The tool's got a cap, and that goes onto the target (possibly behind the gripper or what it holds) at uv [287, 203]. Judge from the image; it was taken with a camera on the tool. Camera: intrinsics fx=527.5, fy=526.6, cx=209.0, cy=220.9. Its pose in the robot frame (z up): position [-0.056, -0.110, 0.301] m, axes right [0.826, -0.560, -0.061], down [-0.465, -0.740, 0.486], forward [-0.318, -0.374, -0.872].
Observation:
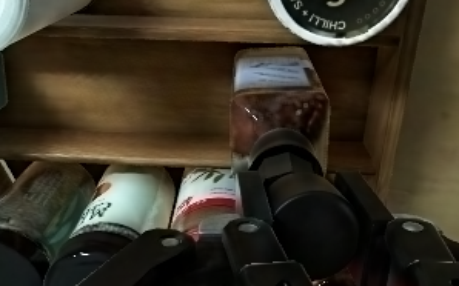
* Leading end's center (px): (299, 212)
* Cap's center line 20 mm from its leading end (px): (313, 238)
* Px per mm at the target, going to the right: 3.2
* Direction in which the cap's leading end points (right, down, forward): [-0.03, -0.36, 0.93]
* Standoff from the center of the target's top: 3.8 mm
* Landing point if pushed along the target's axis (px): (298, 207)

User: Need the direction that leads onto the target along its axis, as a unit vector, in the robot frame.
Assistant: [0.00, 0.00, -1.00]

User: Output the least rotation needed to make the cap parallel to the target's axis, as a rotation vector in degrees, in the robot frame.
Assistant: [4, -9, 0]

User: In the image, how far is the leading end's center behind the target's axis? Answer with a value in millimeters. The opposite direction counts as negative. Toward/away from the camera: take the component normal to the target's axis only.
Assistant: 2.1

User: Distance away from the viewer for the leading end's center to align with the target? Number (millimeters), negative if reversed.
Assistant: -2.1

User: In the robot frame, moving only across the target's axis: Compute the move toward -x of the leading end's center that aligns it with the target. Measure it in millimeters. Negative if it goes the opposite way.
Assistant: 2.2

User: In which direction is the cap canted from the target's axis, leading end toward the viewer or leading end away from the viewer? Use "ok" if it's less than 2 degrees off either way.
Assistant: Away

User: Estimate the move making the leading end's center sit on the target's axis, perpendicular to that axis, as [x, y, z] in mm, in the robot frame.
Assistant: [-2.2, 3.1, 0.0]

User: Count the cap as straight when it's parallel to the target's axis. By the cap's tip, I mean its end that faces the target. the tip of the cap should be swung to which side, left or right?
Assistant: right

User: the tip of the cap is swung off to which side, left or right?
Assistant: left
